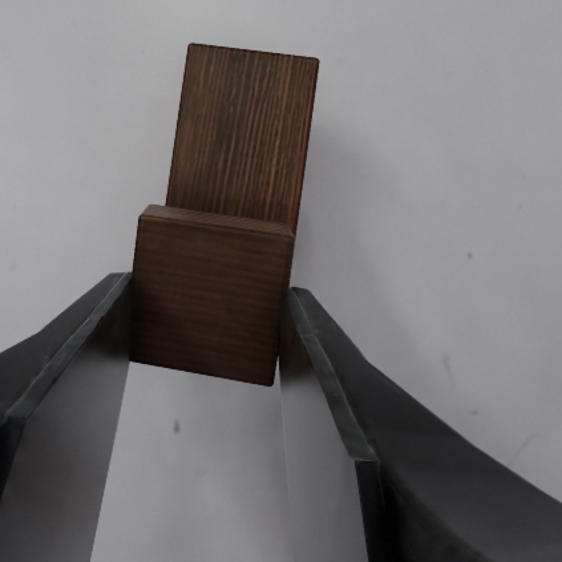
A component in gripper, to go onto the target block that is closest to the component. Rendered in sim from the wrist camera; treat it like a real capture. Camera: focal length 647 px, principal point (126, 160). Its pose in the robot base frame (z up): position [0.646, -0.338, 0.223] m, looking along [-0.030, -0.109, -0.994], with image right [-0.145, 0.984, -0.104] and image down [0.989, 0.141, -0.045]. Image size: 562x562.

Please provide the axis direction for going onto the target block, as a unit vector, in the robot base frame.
[0.00, 0.00, -1.00]
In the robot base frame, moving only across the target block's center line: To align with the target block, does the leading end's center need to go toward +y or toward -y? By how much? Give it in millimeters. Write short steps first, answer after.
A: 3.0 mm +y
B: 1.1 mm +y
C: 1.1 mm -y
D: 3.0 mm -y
Move to the right ≈ 6.3 mm, along [-0.15, 0.99, 0.00]
Move toward the bottom of the picture ≈ -21.6 mm, along [0.99, 0.15, 0.00]
y: 6.3 × 0.99 + -21.6 × 0.15 = 3.0 mm
Final answer: A
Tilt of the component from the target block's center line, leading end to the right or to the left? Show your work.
Leading end at (208, 280)
10 mm back along its center line: (206, 294)
If it were straight, that would be at (209, 287)
The difference has a component of 3.2 px to the left
At about 5.05 px/mm, that's 3.2 / 5.05 = 0.6 mm
Its tail end leans asin(0.6 / 10) = 3° that way, so its leading end points to the right
Final answer: right
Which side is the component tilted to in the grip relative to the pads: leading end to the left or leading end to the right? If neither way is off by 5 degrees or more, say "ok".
ok
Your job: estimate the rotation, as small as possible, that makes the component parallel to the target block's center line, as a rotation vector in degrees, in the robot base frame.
[-2, -8, 0]
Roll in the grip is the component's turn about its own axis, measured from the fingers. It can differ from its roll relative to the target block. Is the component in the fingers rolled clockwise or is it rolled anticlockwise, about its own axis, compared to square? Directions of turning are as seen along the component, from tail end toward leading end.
clockwise
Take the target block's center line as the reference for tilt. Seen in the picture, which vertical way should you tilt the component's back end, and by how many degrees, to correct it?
Up, 8°
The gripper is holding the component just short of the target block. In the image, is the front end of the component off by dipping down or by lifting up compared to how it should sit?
up
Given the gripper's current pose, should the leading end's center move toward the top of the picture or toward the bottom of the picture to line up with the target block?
up
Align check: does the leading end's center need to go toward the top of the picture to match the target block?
yes
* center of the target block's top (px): (235, 180)
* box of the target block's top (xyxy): [150, 40, 321, 325]
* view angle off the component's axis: 16 degrees
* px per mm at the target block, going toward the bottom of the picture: 4.5
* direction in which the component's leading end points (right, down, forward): [0.16, -0.09, 0.98]
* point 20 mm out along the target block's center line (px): (242, 179)
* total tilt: 8 degrees
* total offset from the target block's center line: 22.5 mm
